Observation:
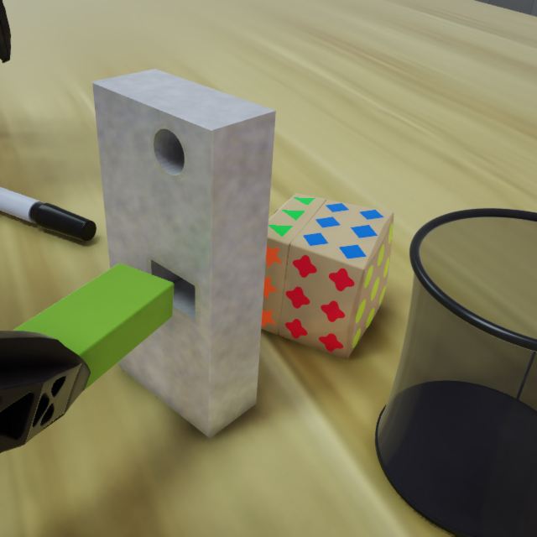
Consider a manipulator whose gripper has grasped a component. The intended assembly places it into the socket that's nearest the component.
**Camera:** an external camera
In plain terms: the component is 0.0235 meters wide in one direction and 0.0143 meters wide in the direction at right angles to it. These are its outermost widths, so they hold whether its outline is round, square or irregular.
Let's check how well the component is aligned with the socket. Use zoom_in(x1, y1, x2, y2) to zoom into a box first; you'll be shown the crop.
zoom_in(0, 140, 290, 430)
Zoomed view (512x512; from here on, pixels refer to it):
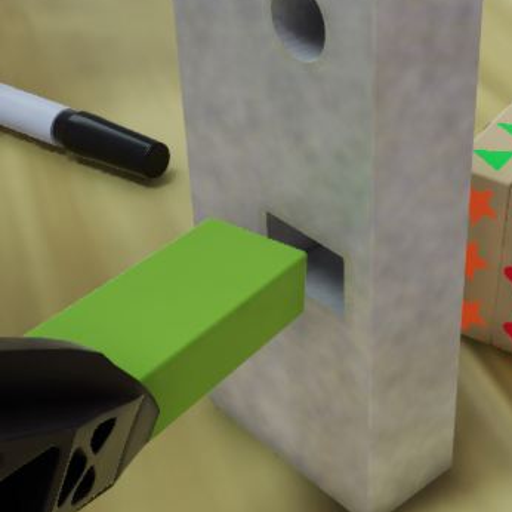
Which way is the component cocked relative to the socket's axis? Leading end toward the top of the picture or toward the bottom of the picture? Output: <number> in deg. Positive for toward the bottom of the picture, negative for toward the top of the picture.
-7
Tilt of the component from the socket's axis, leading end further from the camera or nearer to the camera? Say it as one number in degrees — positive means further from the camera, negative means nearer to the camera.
15
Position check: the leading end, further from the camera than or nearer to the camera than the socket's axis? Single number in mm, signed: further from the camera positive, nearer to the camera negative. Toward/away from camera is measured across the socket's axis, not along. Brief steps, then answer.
Leading end at (258, 263), socket at (304, 264)
Gap along the axis ≈ 10.5 mm
Pushed straight in, it lands at (298, 244)
Its miss has a component of 3.5 px nearer to the camera
Scale that way ≈ 2.54 px/mm
Offset = 3.5 / 2.54 = 1.4 mm
Answer: -1.4
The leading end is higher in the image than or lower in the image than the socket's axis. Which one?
Higher
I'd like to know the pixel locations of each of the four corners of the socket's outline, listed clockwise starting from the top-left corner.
(266, 210), (344, 258), (344, 318), (269, 269)
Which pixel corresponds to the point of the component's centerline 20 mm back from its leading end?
(195, 309)
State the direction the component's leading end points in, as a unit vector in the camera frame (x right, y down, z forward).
[0.42, -0.40, 0.81]
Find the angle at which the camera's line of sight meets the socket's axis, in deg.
58
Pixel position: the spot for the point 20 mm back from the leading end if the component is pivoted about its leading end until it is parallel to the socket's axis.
(174, 304)
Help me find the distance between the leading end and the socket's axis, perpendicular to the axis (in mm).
4.6
